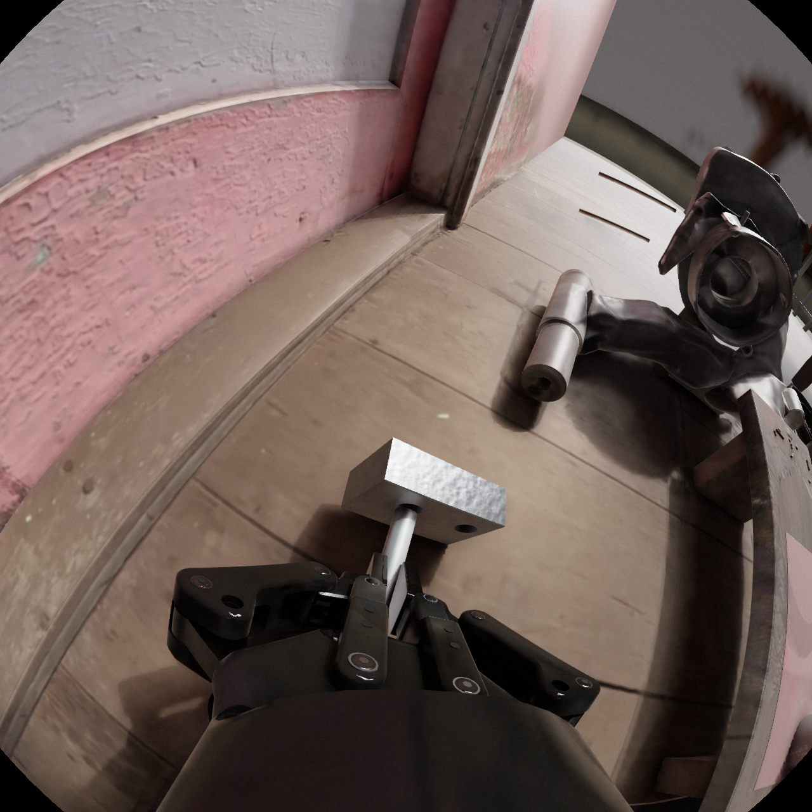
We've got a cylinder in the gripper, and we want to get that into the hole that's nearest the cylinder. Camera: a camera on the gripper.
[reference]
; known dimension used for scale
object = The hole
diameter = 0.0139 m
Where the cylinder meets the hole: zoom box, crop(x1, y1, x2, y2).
crop(350, 470, 490, 610)
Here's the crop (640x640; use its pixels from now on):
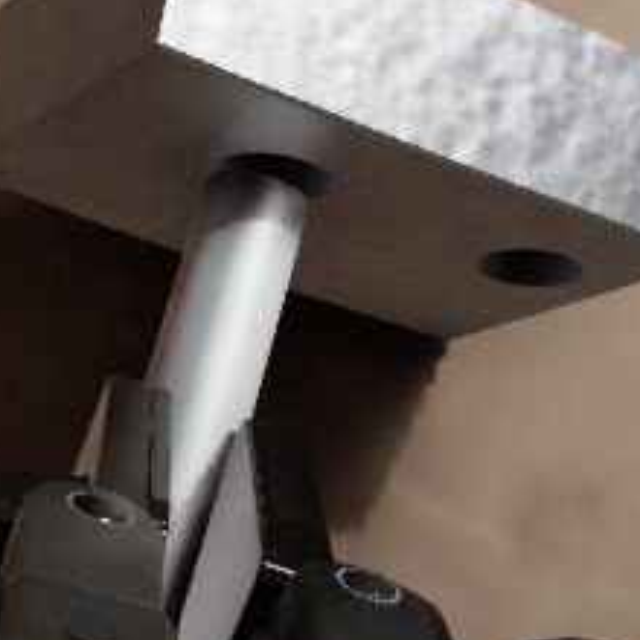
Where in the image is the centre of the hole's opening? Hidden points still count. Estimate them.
(274, 177)
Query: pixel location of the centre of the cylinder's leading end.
(258, 190)
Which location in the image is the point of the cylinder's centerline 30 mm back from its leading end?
(188, 431)
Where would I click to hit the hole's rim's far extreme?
(270, 198)
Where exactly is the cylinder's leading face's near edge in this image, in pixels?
(261, 171)
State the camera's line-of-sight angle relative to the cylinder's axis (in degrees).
69°
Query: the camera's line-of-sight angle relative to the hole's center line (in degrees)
68°
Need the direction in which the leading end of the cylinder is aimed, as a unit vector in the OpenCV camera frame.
[0.25, -0.76, 0.60]
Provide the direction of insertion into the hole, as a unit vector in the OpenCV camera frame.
[0.15, -0.78, 0.61]
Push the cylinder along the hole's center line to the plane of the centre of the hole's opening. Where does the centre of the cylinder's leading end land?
(260, 174)
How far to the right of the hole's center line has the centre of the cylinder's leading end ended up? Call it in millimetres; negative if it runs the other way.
-1.6
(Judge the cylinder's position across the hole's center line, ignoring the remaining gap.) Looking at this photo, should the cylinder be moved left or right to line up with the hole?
It should be moved right.
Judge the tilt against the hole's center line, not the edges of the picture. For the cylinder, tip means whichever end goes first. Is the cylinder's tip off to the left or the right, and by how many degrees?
The right, 6°
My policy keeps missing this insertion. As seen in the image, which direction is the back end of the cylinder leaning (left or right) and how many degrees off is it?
Left, 6 degrees
